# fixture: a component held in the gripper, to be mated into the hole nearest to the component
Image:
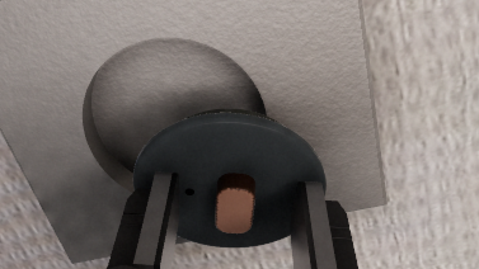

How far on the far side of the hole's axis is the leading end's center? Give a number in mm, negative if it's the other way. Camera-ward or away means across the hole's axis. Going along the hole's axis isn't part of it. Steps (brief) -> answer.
Leading end at [230, 164], hole at [175, 129]
Gap along the axis ≈ 10.1 mm
Pushed straight in, it lands at [231, 150]
Its miss has a component of 11.3 px to the far side
Scale that way ≈ 2.57 px/mm
Offset = 11.3 / 2.57 = 4.4 mm
Answer: 4.4
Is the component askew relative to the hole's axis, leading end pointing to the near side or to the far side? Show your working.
Leading end at [230, 164]
10 mm back along its center line: [229, 187]
If it were straight, that would be at [229, 180]
The difference has a component of 7.2 px to the far side
At about 2.67 px/mm, that's 7.2 / 2.67 = 2.7 mm
Its tail end leans asin(2.7 / 10) = 16° that way, so its leading end points to the near side
Answer: Near side
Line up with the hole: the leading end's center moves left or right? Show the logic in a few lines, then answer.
Leading end at [230, 164], hole at [175, 129]
Gap along the axis ≈ 10.1 mm
Pushed straight in, it lands at [231, 150]
Its miss has a component of 59.4 px right
Scale that way ≈ 2.91 px/mm
Offset = 59.4 / 2.91 = 20.4 mm
Answer: Left
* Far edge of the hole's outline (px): [165, 203]
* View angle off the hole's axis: 27°
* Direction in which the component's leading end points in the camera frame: [0.03, -0.73, 0.68]
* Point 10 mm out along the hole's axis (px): [171, 142]
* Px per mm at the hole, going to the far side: 2.6
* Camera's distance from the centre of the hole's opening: 17.9 cm
